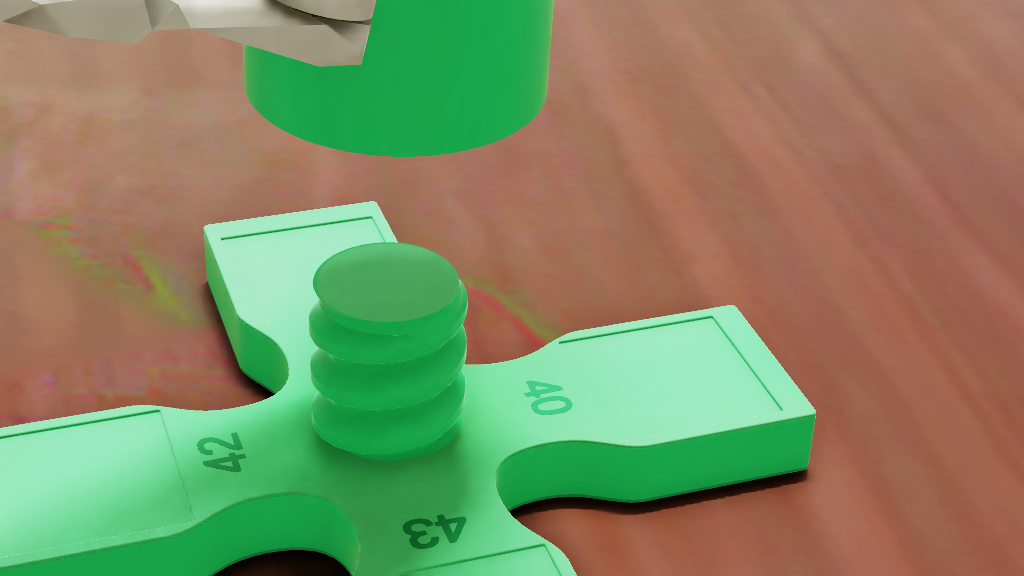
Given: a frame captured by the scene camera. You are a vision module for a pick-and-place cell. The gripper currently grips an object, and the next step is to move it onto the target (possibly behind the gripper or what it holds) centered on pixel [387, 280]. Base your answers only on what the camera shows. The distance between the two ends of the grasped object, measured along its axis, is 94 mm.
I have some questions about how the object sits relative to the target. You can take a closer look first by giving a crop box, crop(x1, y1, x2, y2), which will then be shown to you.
crop(110, 0, 570, 460)
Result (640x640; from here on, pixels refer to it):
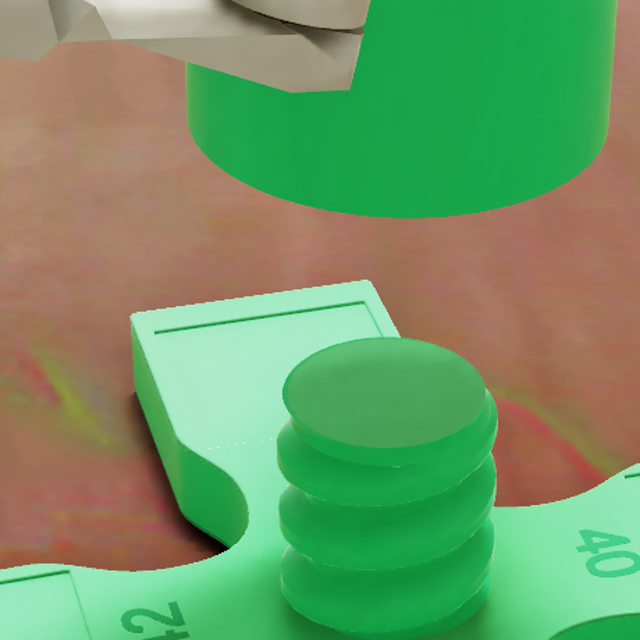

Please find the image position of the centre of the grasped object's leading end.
[398, 112]

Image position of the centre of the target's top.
[385, 389]

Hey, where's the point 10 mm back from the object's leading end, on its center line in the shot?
[400, 21]

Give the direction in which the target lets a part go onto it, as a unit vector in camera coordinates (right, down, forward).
[-0.03, 0.83, 0.55]

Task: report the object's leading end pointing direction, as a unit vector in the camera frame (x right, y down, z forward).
[-0.05, 0.83, 0.55]

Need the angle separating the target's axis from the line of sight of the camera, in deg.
57 deg

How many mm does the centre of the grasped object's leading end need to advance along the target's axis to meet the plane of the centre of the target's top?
32.2 mm

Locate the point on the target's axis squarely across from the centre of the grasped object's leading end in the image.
[384, 118]

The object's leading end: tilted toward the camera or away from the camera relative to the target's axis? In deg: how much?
0 deg

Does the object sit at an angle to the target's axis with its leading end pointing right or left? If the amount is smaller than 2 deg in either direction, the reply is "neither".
neither

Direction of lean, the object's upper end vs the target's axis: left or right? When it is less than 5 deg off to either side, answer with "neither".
neither

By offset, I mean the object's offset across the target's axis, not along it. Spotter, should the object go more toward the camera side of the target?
Yes
